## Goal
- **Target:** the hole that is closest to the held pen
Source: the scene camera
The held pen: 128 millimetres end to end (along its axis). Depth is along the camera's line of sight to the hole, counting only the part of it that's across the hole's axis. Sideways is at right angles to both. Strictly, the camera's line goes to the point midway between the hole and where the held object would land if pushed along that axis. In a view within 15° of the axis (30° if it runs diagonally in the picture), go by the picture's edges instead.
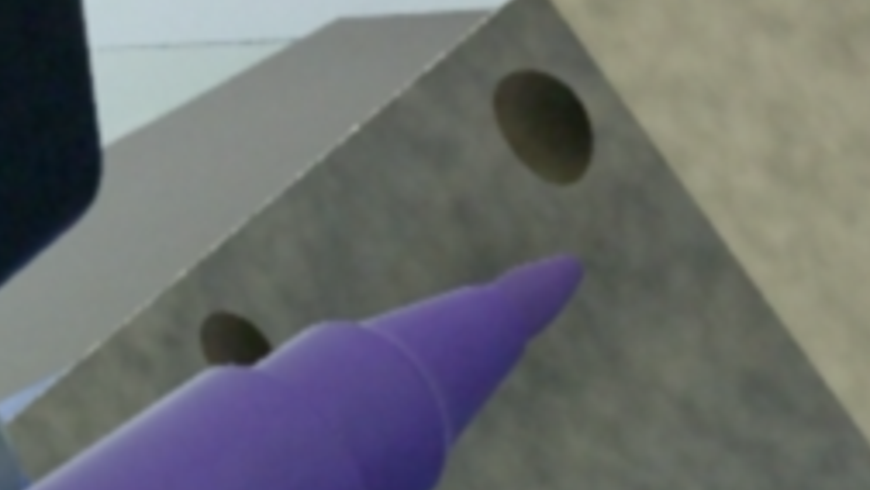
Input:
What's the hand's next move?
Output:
Tilt the held pen's back end 3.8 degrees nearer to the camera, pivoting on its leading end. Shift the held pen 9 mm toward the top of the picture and 1 mm further from the camera. Then guide it straight in.
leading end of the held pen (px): (578, 263)
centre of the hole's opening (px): (544, 126)
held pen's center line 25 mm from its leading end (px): (312, 450)
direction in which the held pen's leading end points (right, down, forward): [0.73, -0.44, 0.52]
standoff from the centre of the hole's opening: 5 mm
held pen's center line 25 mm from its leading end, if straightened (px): (324, 442)
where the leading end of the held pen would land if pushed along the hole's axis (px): (629, 227)
